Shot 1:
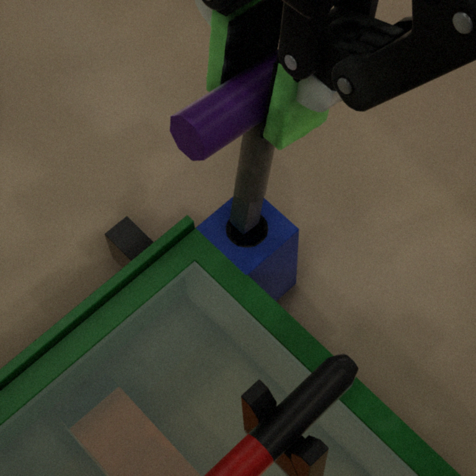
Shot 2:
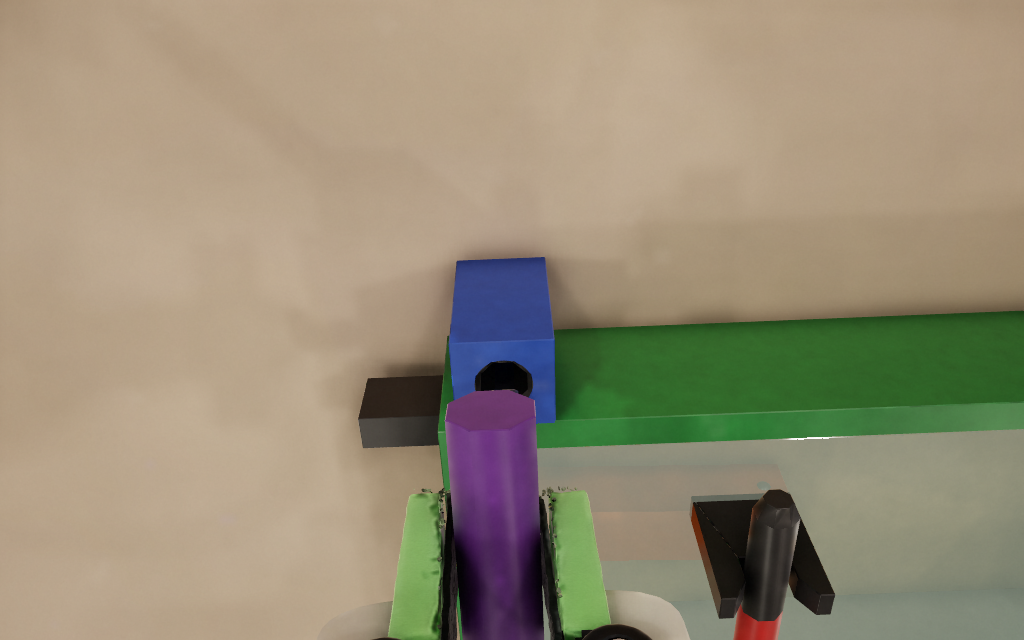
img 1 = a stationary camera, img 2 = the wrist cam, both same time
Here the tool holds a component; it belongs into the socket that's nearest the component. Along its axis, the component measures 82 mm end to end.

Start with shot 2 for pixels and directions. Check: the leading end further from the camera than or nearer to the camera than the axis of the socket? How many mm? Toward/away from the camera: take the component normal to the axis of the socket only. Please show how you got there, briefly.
Shot 2: leading end at (503, 399), socket at (503, 384)
Shot 1: leading end at (243, 225), socket at (246, 228)
Let g be the gap along the axis, d the offset away from shot 2's camera, and s the offset to the right in shot 2
s ≈ -0.1 mm
In shot 2 it looks 3.9 mm out along the axis: 0.58 g + 0.82 d = 3.9
In shot 1 it looks 1.3 mm out along the axis: 0.47 g - 0.56 d - 0.68 s = 1.3
Solving: g = 4.5 mm, d = 1.6 mm
Answer: Further, 1.6 mm
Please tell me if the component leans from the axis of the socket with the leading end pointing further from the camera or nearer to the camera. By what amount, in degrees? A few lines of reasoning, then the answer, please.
If it were straight, the component would be seen about 36° from end-on
It's seen about 26° from end-on
Its tail end leans 36 - 26 = 10° nearer to the camera, so its leading end points further from the camera
Answer: Further, 10 deg
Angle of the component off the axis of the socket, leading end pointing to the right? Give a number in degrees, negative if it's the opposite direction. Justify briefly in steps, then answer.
Leading end at (503, 399)
50 mm back along its center line: (501, 503)
If it were straight, that would be at (505, 538)
The difference has a component of 3.1 px to the left
At about 4.7 px/mm, that's 3.1 / 4.7 = 0.7 mm
Its tail end leans asin(0.7 / 50) = 1° that way, so its leading end points to the right
Answer: 1
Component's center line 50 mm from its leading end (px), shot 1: (259, 137)
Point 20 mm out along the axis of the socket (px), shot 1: (245, 202)
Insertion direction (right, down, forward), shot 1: [0.03, 0.46, 0.89]
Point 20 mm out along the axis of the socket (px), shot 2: (504, 431)
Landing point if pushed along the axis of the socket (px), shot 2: (503, 389)
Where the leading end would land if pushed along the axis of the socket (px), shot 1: (243, 231)
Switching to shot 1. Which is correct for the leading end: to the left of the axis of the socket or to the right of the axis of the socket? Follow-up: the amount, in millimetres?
Left, 1.3 mm
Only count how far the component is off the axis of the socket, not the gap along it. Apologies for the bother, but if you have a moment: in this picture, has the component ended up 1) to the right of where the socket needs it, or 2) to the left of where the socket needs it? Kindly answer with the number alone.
2
